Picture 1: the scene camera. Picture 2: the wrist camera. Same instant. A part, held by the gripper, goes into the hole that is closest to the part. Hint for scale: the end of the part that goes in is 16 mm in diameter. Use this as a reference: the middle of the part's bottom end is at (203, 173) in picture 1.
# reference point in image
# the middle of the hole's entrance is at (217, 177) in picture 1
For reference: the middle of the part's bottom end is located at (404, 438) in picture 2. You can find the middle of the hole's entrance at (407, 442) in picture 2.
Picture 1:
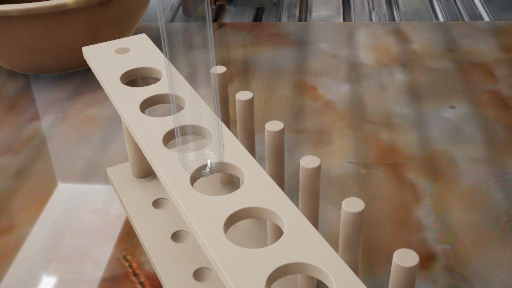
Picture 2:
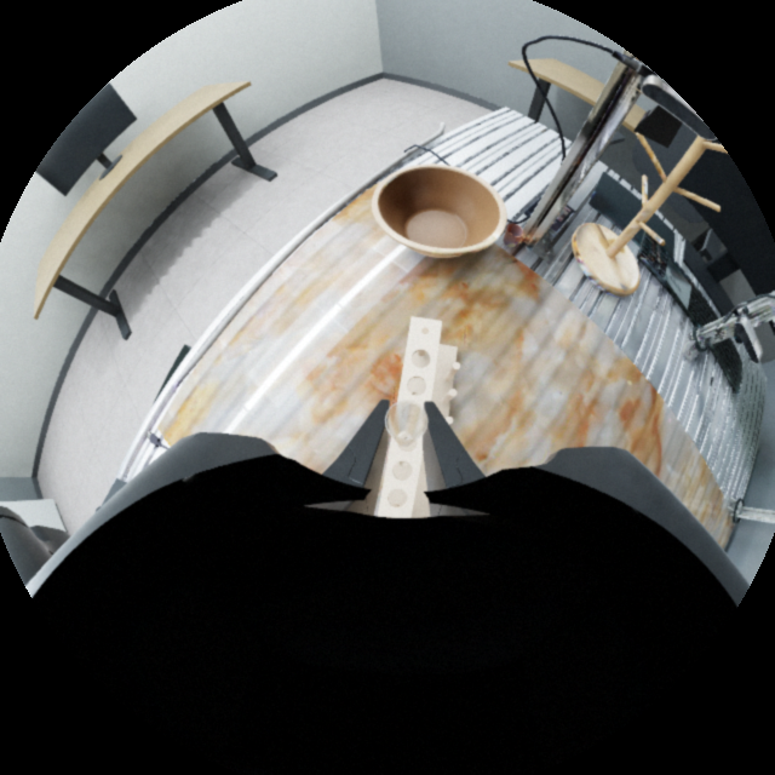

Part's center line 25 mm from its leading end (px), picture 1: (196, 111)
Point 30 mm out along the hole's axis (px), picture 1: (212, 105)
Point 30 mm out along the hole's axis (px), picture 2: (407, 443)
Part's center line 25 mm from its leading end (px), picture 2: (404, 437)
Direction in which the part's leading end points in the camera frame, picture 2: [0.05, 0.22, 0.97]
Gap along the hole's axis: 1 mm
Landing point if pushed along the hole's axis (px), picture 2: (404, 438)
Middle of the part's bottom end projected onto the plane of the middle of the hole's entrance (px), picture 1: (204, 176)
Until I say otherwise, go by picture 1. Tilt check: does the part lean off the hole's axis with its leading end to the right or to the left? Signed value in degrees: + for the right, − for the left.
1
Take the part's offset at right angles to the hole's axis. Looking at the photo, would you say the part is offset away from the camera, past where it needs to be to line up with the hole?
Yes
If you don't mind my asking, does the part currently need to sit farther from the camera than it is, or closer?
closer
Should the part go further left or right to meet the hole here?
right
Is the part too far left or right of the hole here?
left
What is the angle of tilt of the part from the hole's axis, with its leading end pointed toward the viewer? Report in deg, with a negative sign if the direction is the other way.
3
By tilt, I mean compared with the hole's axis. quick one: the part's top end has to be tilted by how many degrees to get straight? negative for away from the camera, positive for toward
+3°
